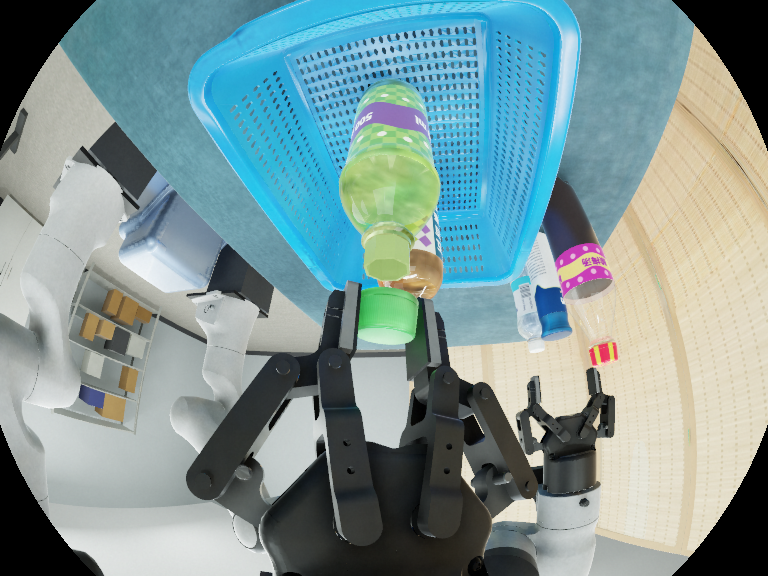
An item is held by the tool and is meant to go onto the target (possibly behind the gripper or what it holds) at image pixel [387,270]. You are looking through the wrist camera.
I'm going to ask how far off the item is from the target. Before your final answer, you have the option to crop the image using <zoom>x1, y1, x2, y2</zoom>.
<zoom>310, 190, 460, 340</zoom>
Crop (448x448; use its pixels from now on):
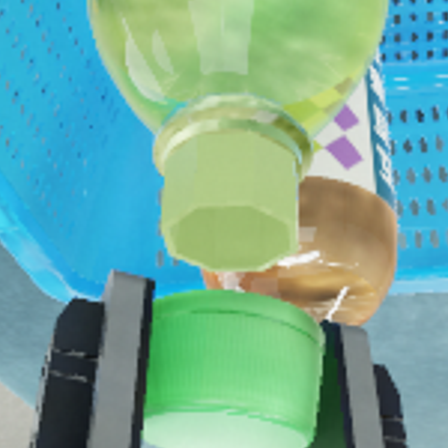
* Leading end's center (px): (230, 331)
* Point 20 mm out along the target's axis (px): (227, 343)
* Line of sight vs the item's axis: 66 deg
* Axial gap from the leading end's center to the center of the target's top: 18.6 mm
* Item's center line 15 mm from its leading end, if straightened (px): (227, 417)
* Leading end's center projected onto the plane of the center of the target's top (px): (233, 234)
